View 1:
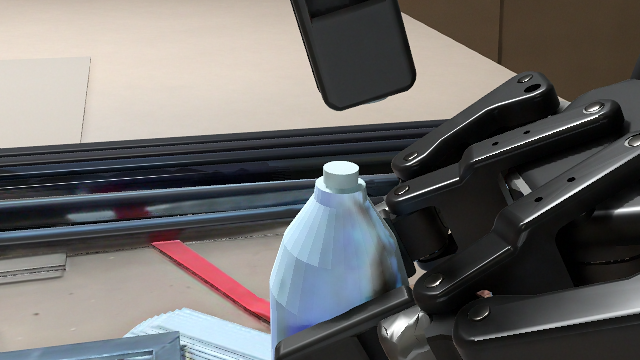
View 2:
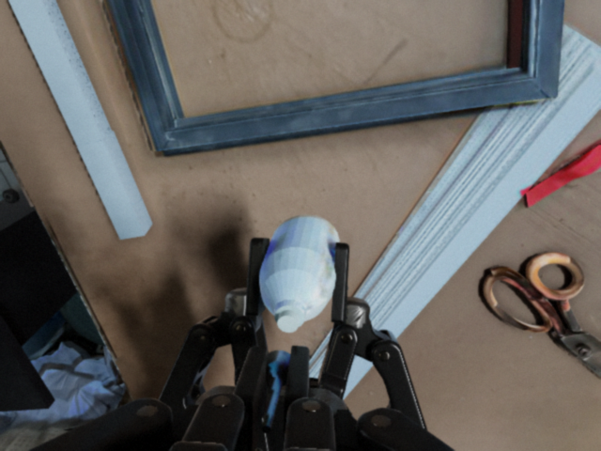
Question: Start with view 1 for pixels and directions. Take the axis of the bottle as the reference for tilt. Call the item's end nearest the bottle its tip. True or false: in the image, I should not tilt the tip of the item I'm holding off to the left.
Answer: False
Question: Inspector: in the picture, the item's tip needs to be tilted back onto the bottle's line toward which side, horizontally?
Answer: Left
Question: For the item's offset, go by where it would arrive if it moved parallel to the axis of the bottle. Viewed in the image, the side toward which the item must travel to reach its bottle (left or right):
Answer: Left
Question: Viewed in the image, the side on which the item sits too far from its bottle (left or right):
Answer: Right
